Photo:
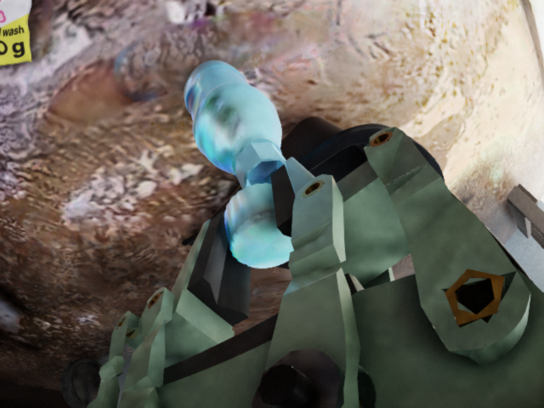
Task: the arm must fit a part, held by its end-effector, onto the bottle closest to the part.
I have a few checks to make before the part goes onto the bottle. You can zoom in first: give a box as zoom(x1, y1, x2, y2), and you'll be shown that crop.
zoom(170, 120, 320, 270)
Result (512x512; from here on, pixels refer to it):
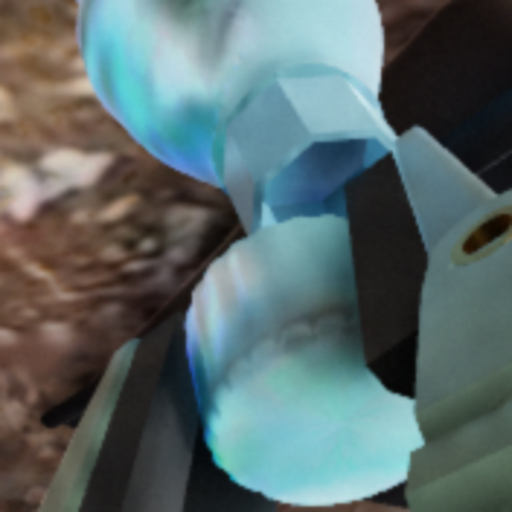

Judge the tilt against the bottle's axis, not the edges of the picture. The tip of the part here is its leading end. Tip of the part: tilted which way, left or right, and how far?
5° to the right

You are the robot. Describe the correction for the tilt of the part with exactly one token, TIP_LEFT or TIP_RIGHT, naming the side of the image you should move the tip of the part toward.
TIP_LEFT

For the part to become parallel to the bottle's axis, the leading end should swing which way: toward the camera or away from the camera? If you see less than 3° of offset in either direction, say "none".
Toward

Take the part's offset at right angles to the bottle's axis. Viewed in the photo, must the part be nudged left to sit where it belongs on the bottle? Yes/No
No

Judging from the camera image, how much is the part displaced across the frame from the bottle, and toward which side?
10.4 mm toward the left

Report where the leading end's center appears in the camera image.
(307,316)

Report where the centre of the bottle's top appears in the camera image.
(335,204)

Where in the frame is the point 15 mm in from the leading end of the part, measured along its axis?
(332,395)

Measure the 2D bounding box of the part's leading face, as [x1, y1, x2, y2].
[184, 212, 426, 406]

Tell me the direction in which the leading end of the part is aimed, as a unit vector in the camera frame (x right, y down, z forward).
[-0.23, -0.59, 0.77]

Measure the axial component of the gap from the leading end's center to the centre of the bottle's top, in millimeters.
18.5 mm

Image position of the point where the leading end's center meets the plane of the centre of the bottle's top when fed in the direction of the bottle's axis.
(267,232)

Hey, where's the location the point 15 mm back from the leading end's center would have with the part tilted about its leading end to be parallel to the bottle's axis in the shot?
(347,399)

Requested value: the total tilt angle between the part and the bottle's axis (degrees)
8°
